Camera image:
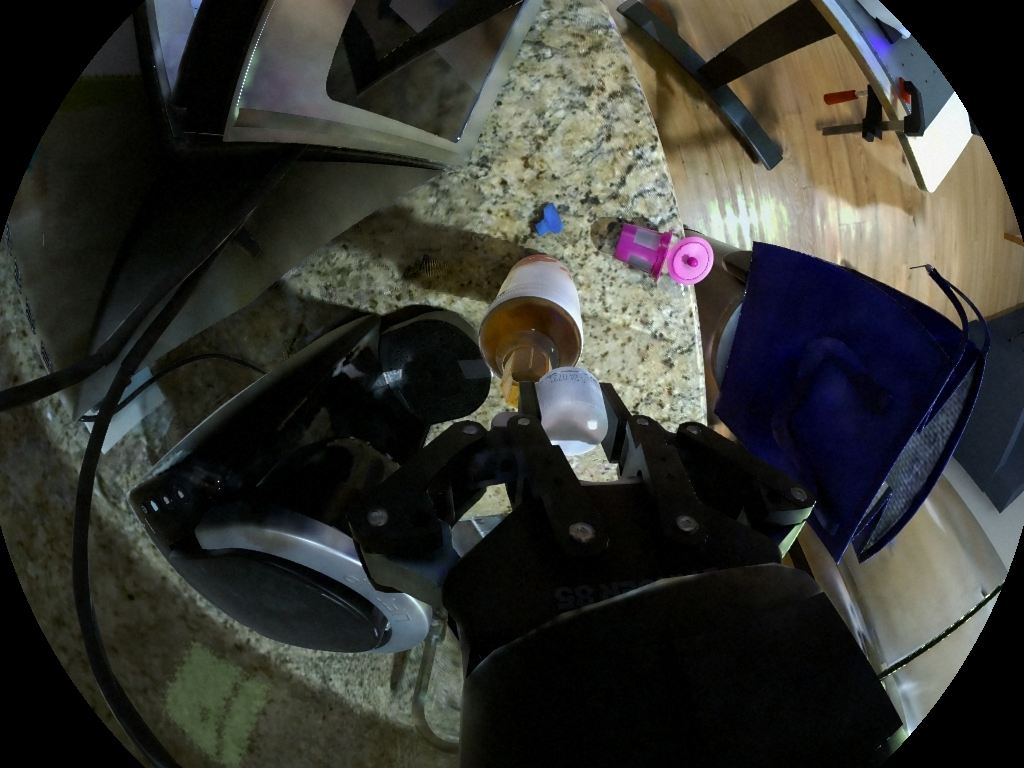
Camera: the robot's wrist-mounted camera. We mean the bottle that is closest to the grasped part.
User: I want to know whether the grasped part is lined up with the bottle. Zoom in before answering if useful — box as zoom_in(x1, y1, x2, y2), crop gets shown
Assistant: zoom_in(460, 300, 660, 500)
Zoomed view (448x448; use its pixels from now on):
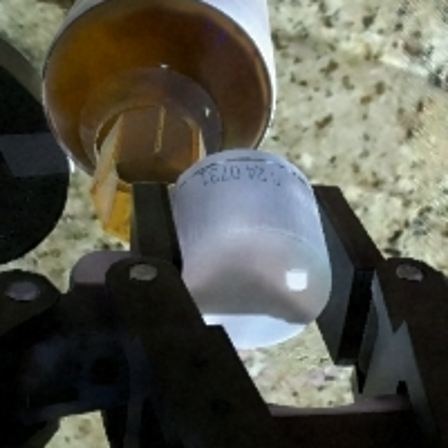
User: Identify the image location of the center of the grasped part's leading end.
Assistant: (240, 212)
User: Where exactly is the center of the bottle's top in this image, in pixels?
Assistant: (148, 202)
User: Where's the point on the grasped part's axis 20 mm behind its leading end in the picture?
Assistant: (247, 278)
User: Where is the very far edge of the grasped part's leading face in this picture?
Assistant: (234, 269)
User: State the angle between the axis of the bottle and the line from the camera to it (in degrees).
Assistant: 31°
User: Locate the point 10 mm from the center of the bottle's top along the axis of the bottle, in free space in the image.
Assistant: (145, 227)
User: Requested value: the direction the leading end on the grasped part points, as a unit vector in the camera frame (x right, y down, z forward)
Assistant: [0.06, -0.58, 0.81]
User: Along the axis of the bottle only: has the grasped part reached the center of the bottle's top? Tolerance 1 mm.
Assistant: no
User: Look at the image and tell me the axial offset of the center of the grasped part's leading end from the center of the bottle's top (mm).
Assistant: 10.0 mm
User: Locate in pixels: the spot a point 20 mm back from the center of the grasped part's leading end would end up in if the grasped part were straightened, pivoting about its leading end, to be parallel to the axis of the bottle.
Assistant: (242, 270)
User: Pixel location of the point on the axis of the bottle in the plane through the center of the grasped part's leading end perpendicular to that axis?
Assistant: (144, 227)
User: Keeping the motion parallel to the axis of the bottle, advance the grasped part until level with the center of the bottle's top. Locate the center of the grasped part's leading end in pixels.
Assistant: (240, 187)
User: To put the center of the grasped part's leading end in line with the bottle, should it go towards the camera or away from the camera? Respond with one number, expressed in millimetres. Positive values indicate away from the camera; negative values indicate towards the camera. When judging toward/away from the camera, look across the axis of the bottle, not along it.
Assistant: 4.9
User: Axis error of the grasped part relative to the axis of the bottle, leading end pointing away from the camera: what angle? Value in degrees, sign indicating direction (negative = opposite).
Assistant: -5
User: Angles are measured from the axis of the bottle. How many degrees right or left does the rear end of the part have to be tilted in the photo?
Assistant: 3° left.
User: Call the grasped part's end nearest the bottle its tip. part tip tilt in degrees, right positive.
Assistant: -3
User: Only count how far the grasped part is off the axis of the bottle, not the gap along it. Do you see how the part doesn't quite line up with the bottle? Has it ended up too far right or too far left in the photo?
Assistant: It's ended up too far right.
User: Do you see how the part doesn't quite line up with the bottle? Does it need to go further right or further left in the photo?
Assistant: It needs to go further left.
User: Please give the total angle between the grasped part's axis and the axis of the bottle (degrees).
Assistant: 6°
